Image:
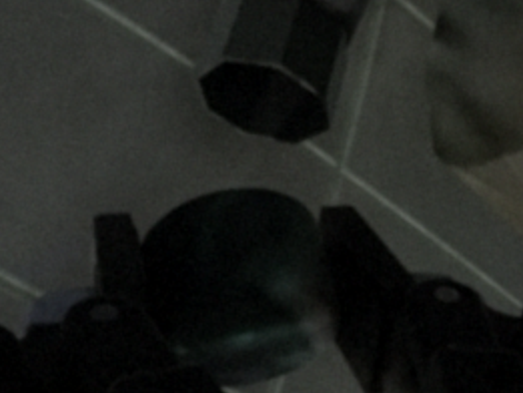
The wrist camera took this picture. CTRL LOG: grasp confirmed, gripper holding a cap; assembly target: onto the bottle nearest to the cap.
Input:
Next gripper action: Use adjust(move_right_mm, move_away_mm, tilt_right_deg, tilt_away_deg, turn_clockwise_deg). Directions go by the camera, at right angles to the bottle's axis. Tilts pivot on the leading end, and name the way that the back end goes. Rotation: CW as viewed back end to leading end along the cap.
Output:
adjust(-2.3, 0.2, -24, 16, 0)
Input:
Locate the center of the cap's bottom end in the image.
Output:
(228, 241)
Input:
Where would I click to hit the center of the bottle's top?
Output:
(261, 103)
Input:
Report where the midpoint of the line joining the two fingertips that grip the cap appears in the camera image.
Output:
(223, 249)
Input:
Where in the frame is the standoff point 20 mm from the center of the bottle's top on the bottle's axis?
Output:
(235, 183)
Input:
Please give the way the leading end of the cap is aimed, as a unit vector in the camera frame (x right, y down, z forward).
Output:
[-0.05, -0.81, 0.58]
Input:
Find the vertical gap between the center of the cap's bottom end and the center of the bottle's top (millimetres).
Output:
33
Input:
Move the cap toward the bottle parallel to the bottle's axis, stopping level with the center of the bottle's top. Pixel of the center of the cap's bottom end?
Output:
(272, 106)
